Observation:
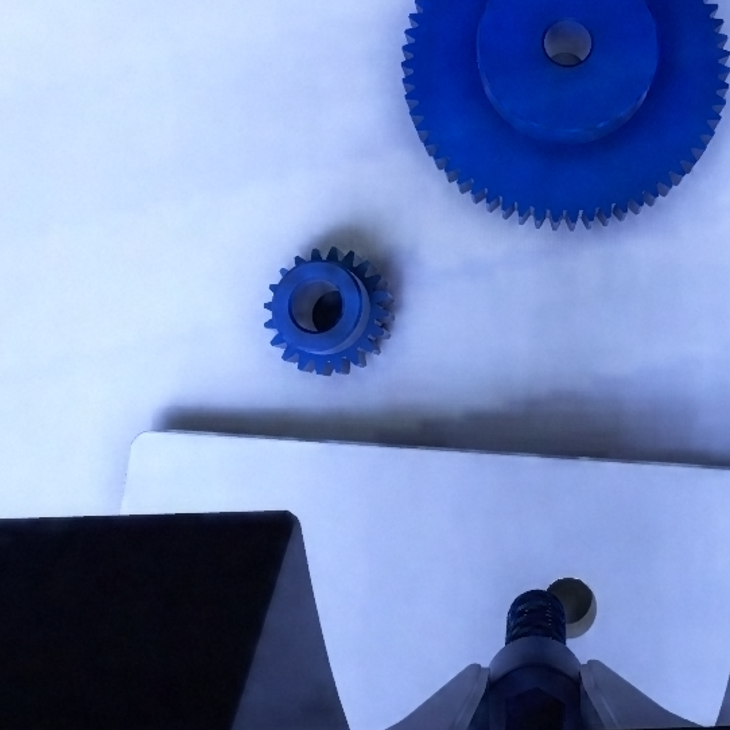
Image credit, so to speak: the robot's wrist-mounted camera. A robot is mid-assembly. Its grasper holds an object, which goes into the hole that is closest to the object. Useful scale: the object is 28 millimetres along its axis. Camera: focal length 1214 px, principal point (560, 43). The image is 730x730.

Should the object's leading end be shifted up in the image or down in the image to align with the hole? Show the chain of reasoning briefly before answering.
Leading end at (536, 617), hole at (568, 607)
Gap along the axis ≈ 31.2 mm
Pushed straight in, it lands at (535, 586)
Its miss has a component of 21.4 px up in the image
Scale that way ≈ 6.68 px/mm
Offset = 21.4 / 6.68 = 3.2 mm
Answer: down
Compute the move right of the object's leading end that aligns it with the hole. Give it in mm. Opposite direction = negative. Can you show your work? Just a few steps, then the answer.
Leading end at (536, 617), hole at (568, 607)
Gap along the axis ≈ 31.2 mm
Pushed straight in, it lands at (535, 586)
Its miss has a component of 33.0 px left
Scale that way ≈ 6.13 px/mm
Offset = 33.0 / 6.13 = 5.4 mm
Answer: 5.4
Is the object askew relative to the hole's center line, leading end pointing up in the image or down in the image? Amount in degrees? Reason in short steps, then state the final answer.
Leading end at (536, 617)
20 mm back along its center line: (535, 686)
If it were straight, that would be at (536, 643)
The difference has a component of 44.0 px down in the image
At about 9.01 px/mm, that's 44.0 / 9.01 = 4.9 mm
Its tail end leans asin(4.9 / 20) = 14° that way, so its leading end points up in the image
Answer: 14° up
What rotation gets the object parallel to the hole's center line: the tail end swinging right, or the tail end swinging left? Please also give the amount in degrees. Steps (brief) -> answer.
Leading end at (536, 617)
20 mm back along its center line: (535, 686)
If it were straight, that would be at (536, 643)
The difference has a component of 1.7 px left
At about 8.15 px/mm, that's 1.7 / 8.15 = 0.2 mm
Its tail end leans asin(0.2 / 20) = 1° that way, so its leading end points right
Answer: 1° right
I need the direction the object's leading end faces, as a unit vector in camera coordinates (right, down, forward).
[-0.01, 0.05, 1.00]
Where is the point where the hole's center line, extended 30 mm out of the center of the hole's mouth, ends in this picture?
(574, 640)
